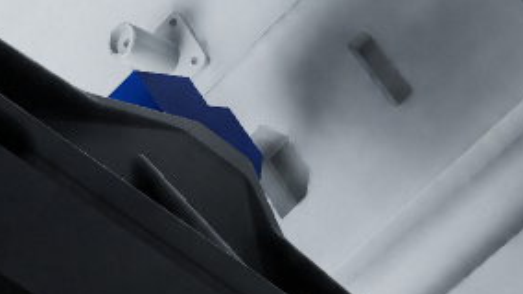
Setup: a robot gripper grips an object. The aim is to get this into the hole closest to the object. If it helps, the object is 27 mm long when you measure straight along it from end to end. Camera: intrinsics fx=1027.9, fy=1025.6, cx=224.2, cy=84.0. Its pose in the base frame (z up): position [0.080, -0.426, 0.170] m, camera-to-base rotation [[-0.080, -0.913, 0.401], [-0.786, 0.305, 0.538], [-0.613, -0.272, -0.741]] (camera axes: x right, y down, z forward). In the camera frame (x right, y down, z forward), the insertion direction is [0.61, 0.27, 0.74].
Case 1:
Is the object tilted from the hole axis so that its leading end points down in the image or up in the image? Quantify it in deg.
9° up

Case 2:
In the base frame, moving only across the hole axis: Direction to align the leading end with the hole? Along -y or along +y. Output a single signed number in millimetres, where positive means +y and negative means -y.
0.0

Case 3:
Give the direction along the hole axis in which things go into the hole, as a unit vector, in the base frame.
[0.00, 0.00, -1.00]

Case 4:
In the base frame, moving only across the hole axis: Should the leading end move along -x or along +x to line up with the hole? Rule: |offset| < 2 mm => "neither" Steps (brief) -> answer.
Move down in the image ≈ 0.2 mm, along [-0.85, 0.53, 0.00]
Move farther from the camera ≈ -0.1 mm, along [0.53, 0.85, 0.00]
x: 0.2 × -0.85 + -0.1 × 0.53 = -0.2 mm
So: neither

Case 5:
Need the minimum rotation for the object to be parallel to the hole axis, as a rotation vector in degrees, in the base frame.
[-5, 14, 0]

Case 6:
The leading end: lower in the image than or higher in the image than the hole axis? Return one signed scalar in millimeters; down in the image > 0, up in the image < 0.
-0.2

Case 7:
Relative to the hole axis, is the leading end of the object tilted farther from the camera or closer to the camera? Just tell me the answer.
farther
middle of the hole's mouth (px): (276, 164)
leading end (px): (229, 146)
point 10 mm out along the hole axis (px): (245, 153)
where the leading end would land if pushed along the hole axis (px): (276, 163)
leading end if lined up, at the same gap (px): (229, 147)
